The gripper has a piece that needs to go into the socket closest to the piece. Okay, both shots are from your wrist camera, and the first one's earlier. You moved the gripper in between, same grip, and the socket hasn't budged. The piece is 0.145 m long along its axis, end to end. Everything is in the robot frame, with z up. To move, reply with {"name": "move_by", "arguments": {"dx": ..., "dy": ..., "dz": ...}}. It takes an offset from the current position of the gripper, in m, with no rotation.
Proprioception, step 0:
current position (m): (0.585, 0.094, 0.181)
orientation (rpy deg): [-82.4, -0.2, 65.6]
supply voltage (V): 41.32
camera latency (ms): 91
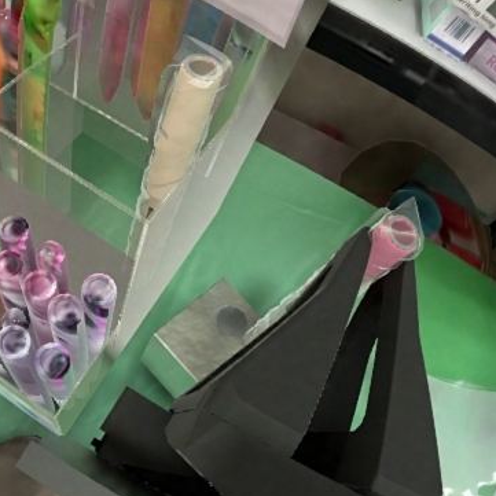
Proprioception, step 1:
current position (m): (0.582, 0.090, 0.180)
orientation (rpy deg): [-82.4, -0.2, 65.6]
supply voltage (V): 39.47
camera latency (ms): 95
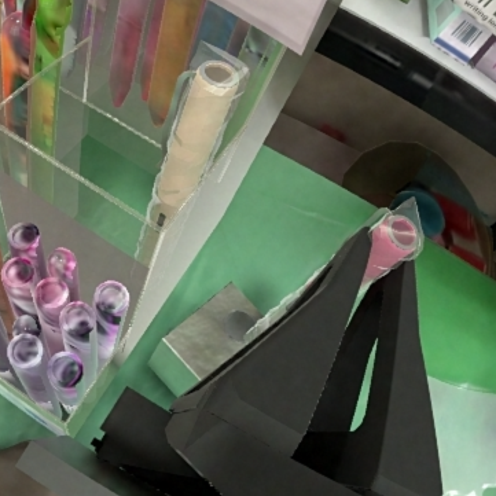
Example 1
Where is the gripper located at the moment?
(0.582, 0.090, 0.180)

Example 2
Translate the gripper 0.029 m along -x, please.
{"name": "move_by", "arguments": {"dx": -0.029, "dy": 0.000, "dz": 0.000}}

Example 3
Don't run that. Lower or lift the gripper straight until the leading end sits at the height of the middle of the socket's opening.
{"name": "move_by", "arguments": {"dx": 0.000, "dy": 0.000, "dz": -0.001}}
